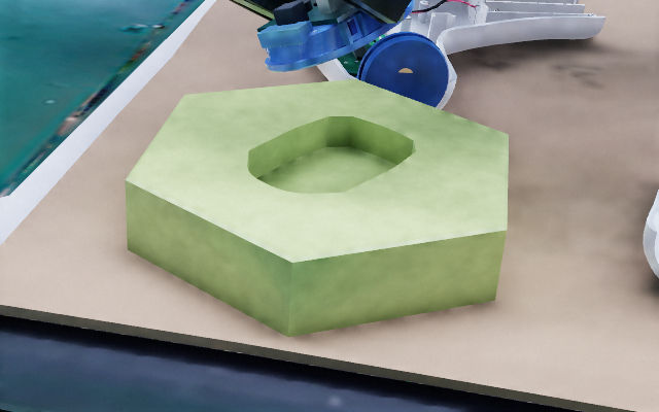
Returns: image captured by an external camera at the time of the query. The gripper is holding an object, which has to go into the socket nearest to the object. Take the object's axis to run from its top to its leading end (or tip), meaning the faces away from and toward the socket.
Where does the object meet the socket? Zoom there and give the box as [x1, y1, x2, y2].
[210, 0, 510, 300]
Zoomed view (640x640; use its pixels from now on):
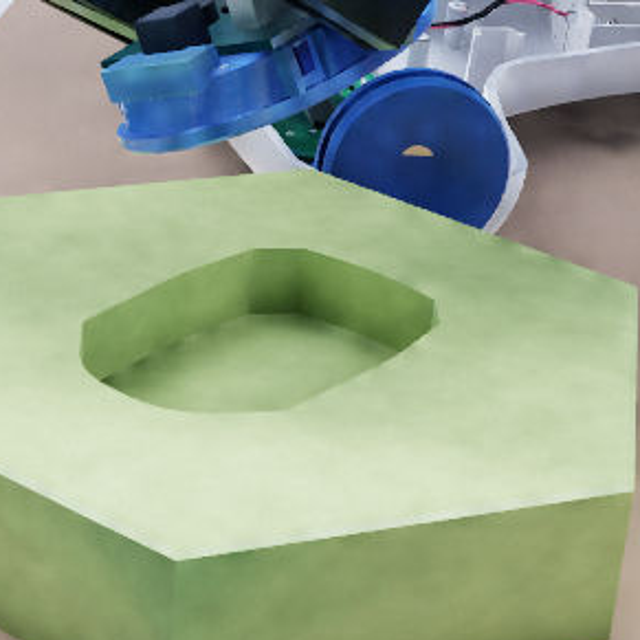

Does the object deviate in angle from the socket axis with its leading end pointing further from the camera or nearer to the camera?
nearer

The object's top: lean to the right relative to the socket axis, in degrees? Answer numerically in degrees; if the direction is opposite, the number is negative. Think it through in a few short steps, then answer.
Leading end at (283, 90)
10 mm back along its center line: (257, 14)
If it were straight, that would be at (288, 13)
The difference has a component of 30.7 px to the left
At about 8.17 px/mm, that's 30.7 / 8.17 = 3.8 mm
Its top leans asin(3.8 / 10) = 22° that way, so its leading end points to the right
Final answer: -22

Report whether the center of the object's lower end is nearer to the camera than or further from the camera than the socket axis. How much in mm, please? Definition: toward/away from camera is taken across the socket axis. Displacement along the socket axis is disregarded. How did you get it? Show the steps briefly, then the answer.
Leading end at (283, 90), socket at (255, 328)
Gap along the axis ≈ 31.8 mm
Pushed straight in, it lands at (266, 319)
Its miss has a component of 9.7 px further from the camera
Scale that way ≈ 3.4 px/mm
Offset = 9.7 / 3.4 = 2.9 mm
Final answer: further, 2.9 mm
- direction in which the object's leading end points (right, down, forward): [0.31, 0.88, 0.36]
